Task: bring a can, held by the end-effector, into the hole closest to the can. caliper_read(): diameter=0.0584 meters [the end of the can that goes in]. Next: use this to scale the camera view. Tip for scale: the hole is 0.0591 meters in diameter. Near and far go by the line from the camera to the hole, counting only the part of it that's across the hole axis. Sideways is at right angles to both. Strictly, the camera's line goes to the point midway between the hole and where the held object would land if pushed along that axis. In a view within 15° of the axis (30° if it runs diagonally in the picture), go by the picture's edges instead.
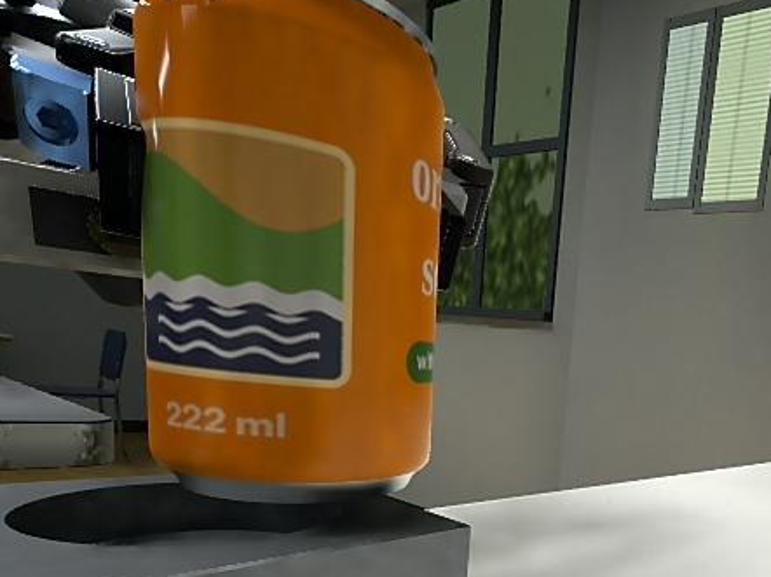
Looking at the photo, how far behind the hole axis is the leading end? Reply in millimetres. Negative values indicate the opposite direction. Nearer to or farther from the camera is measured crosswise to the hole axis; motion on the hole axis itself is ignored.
+2.4

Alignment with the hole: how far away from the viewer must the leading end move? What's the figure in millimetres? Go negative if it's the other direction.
-2.4
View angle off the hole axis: 76°
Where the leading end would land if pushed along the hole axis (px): (303, 504)

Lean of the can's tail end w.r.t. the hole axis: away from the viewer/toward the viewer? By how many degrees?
1° toward

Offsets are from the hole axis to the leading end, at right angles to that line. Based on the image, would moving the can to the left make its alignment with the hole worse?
No
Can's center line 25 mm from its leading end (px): (304, 381)
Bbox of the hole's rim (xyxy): [4, 482, 341, 546]
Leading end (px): (303, 481)
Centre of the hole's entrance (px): (195, 508)
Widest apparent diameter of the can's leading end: 232 px
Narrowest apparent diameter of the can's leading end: 42 px
